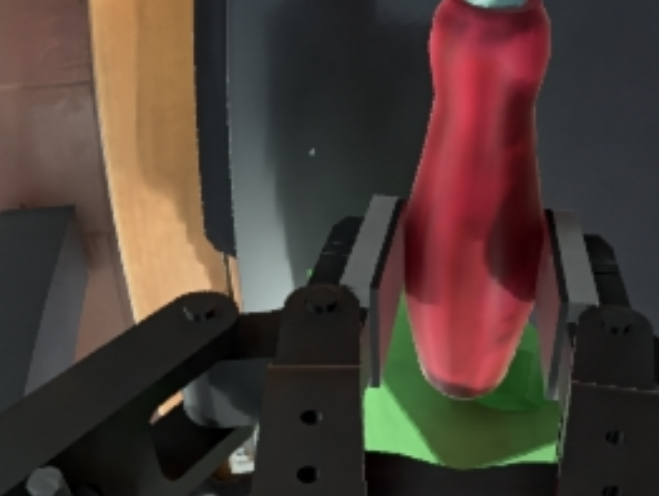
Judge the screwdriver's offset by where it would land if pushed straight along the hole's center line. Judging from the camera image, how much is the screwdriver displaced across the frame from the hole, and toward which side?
11.8 mm toward the left

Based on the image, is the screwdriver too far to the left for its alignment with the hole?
Yes

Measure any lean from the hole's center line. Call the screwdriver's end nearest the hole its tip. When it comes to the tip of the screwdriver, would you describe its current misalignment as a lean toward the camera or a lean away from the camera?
Away

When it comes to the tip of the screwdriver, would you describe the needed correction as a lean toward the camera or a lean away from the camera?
Toward

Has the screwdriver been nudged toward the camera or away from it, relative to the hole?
Toward it
